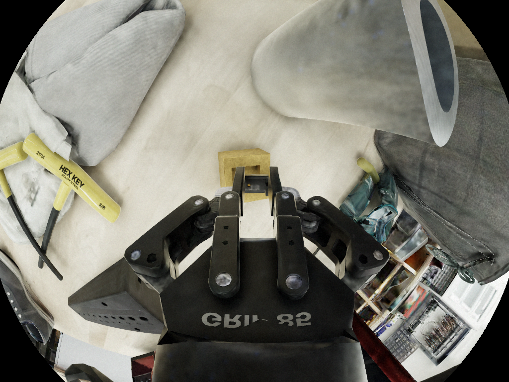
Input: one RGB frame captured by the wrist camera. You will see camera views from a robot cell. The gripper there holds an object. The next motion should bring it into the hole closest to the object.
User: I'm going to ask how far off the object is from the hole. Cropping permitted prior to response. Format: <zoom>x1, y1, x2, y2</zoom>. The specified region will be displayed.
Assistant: <zoom>220, 140, 320, 240</zoom>
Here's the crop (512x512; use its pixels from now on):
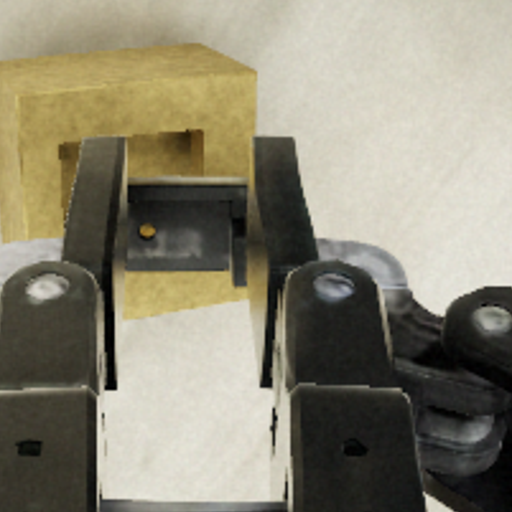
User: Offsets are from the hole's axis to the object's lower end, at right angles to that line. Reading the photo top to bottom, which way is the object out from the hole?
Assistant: Toward the bottom
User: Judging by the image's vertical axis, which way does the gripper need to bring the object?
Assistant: Up
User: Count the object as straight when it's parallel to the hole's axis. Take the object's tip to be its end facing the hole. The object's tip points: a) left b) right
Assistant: b
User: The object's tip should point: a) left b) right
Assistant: a
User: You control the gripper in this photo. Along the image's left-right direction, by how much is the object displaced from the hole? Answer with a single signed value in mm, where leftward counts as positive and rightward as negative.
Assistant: -5.0 mm
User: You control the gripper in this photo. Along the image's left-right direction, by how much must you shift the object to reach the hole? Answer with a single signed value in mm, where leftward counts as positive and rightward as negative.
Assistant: +5.0 mm
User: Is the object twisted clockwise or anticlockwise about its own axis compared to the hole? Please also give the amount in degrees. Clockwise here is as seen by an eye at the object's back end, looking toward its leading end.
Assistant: 0 degrees
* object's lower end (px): (185, 223)
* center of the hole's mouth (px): (134, 190)
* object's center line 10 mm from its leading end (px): (186, 245)
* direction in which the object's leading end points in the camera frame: [-0.01, -0.40, 0.92]
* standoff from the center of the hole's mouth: 0.0123 m
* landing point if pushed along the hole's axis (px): (161, 199)
